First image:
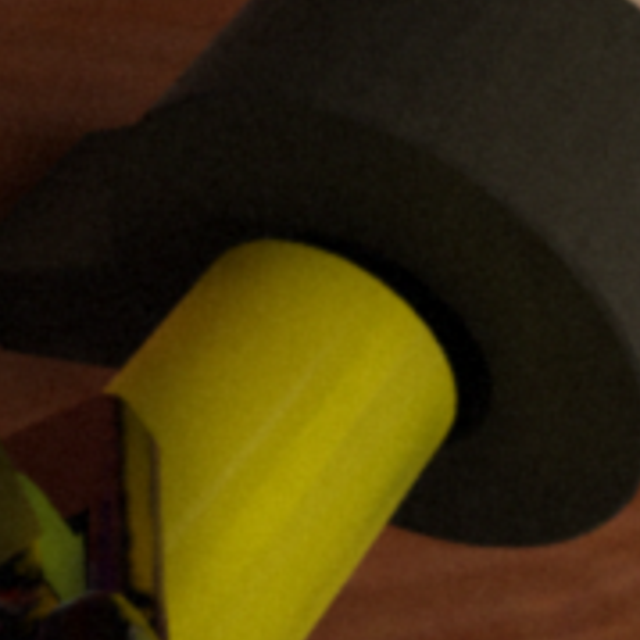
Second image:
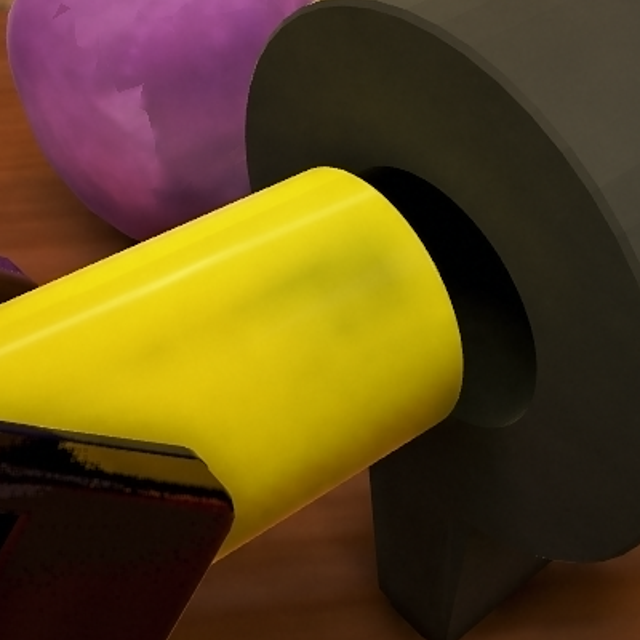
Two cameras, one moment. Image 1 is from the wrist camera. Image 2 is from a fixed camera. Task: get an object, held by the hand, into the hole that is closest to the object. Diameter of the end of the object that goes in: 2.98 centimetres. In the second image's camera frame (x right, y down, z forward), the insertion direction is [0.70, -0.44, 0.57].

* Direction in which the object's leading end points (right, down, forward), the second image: [0.72, -0.39, 0.57]
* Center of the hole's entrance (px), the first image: (360, 342)
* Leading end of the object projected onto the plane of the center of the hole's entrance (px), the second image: (408, 275)
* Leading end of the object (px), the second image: (371, 297)
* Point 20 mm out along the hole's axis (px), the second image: (279, 395)
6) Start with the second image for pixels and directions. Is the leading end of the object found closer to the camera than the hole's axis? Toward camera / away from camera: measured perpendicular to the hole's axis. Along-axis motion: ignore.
No
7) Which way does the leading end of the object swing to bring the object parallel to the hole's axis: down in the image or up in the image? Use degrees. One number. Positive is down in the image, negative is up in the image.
-3
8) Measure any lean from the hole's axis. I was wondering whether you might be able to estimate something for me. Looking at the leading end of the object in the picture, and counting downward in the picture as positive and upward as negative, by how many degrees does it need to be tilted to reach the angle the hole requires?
-3°
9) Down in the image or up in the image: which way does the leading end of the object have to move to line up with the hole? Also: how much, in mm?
Down, 3.6 mm
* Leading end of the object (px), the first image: (327, 351)
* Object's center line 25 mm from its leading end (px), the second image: (160, 407)
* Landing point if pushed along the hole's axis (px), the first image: (352, 317)
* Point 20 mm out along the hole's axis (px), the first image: (260, 479)
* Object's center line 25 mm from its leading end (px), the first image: (196, 523)
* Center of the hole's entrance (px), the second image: (431, 300)
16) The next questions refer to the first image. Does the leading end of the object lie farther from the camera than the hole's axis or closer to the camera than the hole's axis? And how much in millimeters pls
Closer, 3.1 mm
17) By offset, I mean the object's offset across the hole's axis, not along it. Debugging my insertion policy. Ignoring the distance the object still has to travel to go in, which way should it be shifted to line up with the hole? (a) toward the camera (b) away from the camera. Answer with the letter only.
b
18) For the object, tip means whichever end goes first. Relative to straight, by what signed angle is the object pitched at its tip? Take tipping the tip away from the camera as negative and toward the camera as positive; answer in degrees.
-3°
